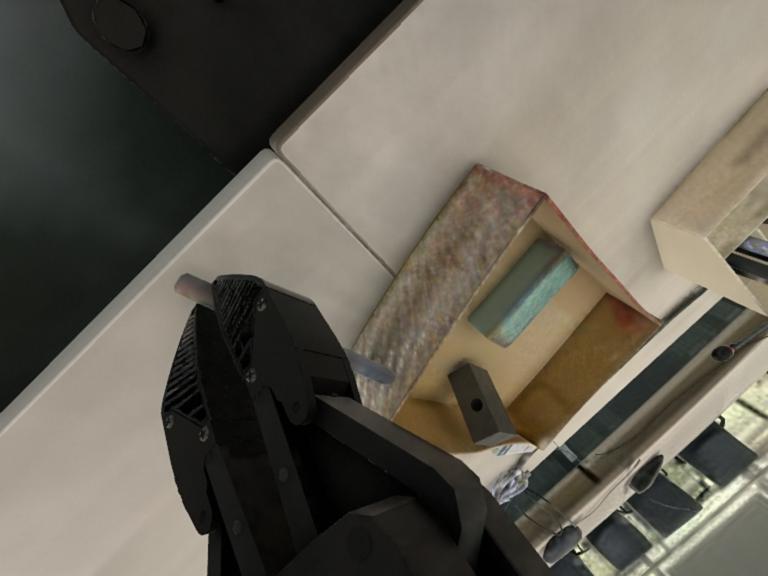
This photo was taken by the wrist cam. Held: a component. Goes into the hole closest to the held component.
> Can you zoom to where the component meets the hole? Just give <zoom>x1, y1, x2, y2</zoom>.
<zoom>350, 280, 540, 470</zoom>
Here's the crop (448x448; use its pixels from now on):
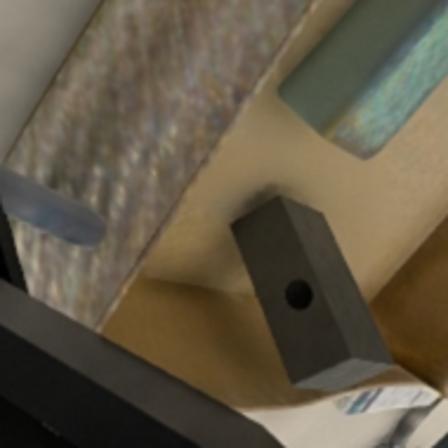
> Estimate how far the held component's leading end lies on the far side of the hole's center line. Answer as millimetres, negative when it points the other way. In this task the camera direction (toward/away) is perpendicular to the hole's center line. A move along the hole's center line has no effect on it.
-7
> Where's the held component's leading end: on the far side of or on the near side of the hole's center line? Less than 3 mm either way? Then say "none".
Near side
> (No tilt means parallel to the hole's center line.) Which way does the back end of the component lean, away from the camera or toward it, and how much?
Away from the camera, 3.7 degrees.
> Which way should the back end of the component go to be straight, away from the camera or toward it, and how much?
Toward the camera, 3.7 degrees.
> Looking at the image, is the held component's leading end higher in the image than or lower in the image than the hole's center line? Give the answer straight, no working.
Higher
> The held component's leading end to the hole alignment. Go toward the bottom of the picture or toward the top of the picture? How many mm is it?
Down, 2 mm
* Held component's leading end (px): (95, 232)
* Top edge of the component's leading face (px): (101, 215)
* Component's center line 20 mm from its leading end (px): (49, 211)
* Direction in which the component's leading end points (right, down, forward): [0.68, 0.46, 0.57]
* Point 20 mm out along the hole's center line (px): (275, 288)
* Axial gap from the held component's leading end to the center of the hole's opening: 142 mm
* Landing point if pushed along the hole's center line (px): (315, 294)
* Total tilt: 7.4°
